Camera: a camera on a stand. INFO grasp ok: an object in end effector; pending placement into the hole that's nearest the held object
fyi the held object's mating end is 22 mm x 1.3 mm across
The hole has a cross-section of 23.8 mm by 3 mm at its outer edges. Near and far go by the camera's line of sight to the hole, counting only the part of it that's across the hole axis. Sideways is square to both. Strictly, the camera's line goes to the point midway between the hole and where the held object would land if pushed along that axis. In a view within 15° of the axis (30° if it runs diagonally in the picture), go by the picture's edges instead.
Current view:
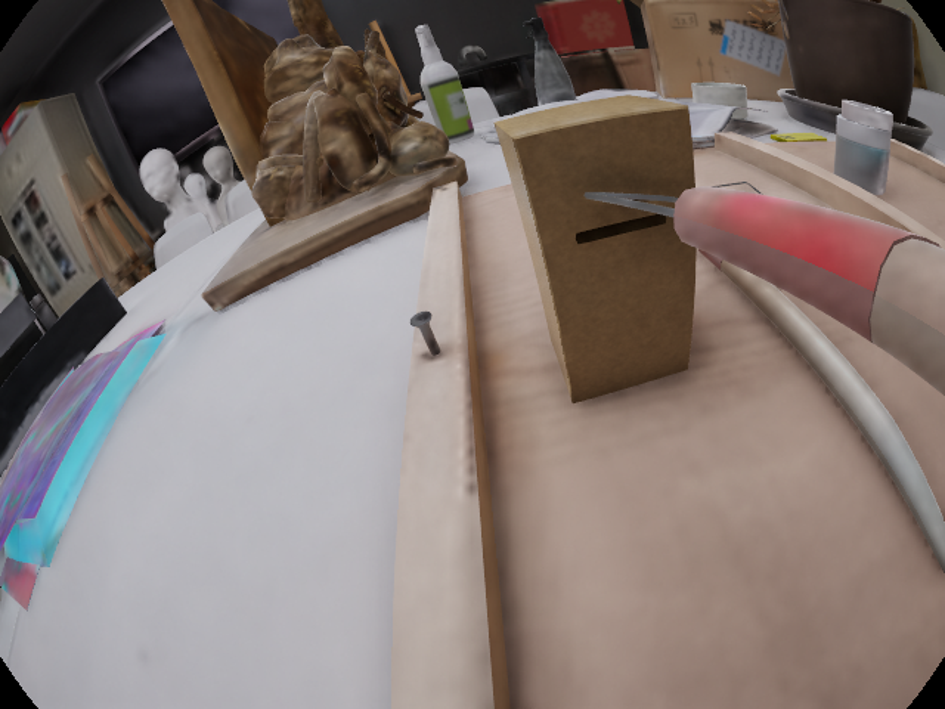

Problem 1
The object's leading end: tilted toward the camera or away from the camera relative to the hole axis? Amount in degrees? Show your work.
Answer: Leading end at (627, 196)
30 mm back along its center line: (699, 212)
If it were straight, that would be at (701, 256)
The difference has a component of 26.4 px toward the camera
At about 4.98 px/mm, that's 26.4 / 4.98 = 5.3 mm
Its rear end leans asin(5.3 / 30) = 10° that way, so its leading end points away from the camera
=> Away, 10°
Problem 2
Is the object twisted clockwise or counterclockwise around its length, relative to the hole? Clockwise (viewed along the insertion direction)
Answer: Clockwise
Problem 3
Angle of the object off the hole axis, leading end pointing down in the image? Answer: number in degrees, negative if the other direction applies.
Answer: 9
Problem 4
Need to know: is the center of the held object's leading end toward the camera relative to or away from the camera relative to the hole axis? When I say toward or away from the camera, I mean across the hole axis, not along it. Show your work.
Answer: Leading end at (627, 196), hole at (622, 227)
Gap along the axis ≈ 2.6 mm
Pushed straight in, it lands at (623, 192)
Its miss has a component of 22.1 px toward the camera
Scale that way ≈ 3.78 px/mm
Offset = 22.1 / 3.78 = 5.8 mm
=> Toward
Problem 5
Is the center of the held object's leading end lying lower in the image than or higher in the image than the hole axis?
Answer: Higher
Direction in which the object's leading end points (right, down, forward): [0.01, -0.45, 0.89]
